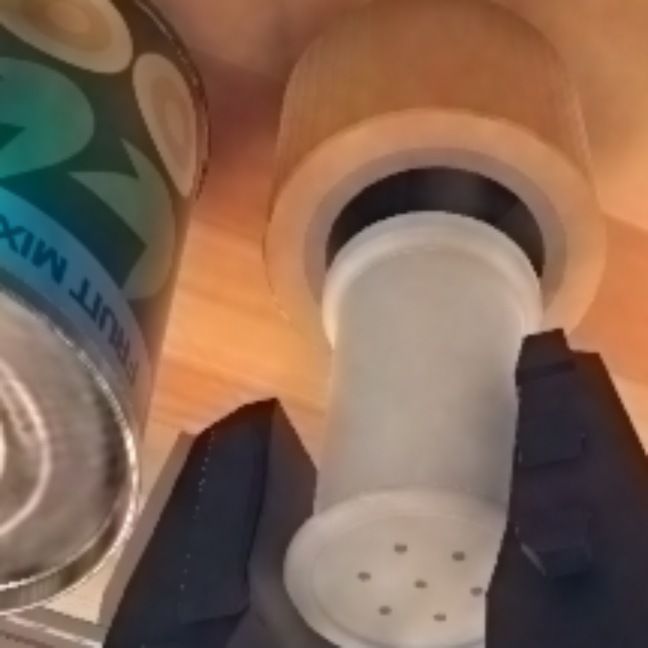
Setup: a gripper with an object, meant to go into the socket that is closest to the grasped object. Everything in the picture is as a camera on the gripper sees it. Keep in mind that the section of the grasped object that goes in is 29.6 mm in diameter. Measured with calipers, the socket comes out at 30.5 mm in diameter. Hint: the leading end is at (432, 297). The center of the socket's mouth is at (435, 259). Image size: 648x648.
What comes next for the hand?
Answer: Swing the object's rear end 2.4° right, pivoting on its leading end. Shift the object 0.6 mm right and 2.3 mm to the near side. Then guide it straight in.

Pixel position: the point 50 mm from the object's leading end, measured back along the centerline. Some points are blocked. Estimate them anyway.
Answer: (420, 581)

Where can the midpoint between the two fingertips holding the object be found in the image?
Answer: (430, 449)

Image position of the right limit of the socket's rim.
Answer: (544, 256)

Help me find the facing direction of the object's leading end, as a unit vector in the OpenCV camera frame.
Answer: [0.02, -0.62, 0.79]

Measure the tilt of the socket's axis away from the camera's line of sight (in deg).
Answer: 36.1°

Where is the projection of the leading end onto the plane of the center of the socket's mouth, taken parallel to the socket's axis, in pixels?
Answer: (431, 273)

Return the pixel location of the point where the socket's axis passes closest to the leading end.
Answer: (435, 283)
